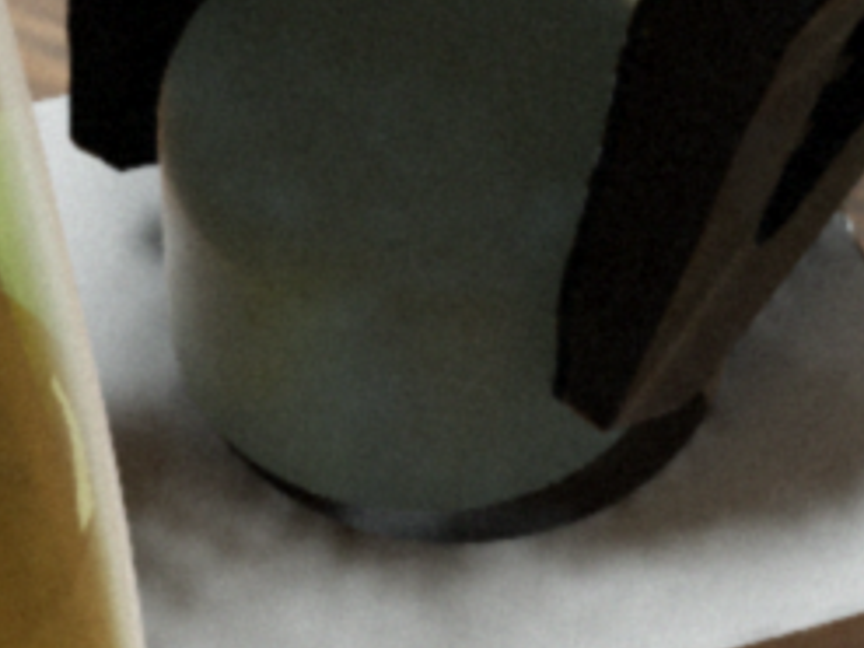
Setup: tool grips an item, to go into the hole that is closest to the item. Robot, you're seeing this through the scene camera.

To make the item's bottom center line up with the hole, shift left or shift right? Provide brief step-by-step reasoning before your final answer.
Bottom at (422, 307), hole at (456, 315)
Gap along the axis ≈ 1.8 mm
Pushed straight in, it lands at (422, 323)
Its miss has a component of 33.5 px left
Scale that way ≈ 14.79 px/mm
Offset = 33.5 / 14.79 = 2.3 mm
Answer: Right
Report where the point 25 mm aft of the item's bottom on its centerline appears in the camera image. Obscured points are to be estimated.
(420, 57)
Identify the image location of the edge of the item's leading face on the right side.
(675, 308)
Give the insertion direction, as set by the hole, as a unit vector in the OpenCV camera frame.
[-0.05, 0.55, 0.83]
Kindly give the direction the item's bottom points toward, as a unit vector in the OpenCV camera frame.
[-0.05, 0.56, 0.82]
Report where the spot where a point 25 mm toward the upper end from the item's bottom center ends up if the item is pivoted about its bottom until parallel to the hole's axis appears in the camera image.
(421, 63)
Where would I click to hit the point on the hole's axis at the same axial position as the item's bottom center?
(456, 299)
